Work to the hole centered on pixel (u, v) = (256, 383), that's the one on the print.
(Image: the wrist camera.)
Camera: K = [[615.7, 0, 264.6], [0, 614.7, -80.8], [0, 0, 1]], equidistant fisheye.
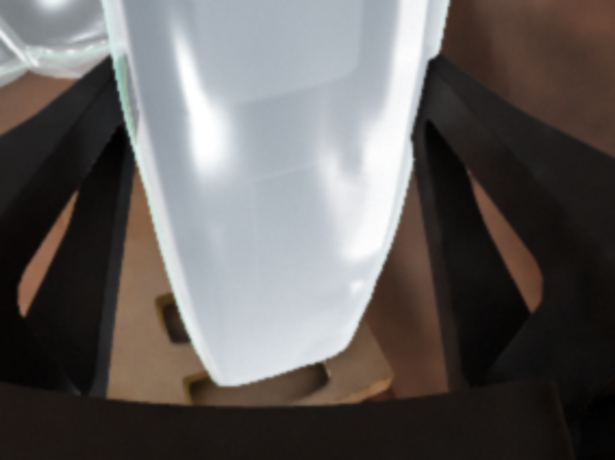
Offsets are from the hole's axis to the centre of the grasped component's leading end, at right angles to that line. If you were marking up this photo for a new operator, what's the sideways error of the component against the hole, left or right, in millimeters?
Right, 9 mm
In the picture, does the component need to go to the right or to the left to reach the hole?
It needs to go to the left.
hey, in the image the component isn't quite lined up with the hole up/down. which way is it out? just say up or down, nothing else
up
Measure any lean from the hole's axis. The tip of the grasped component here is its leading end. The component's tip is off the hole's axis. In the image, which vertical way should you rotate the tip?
Up
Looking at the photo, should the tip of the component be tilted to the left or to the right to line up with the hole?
To the right.
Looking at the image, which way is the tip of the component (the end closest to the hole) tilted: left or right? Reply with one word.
left
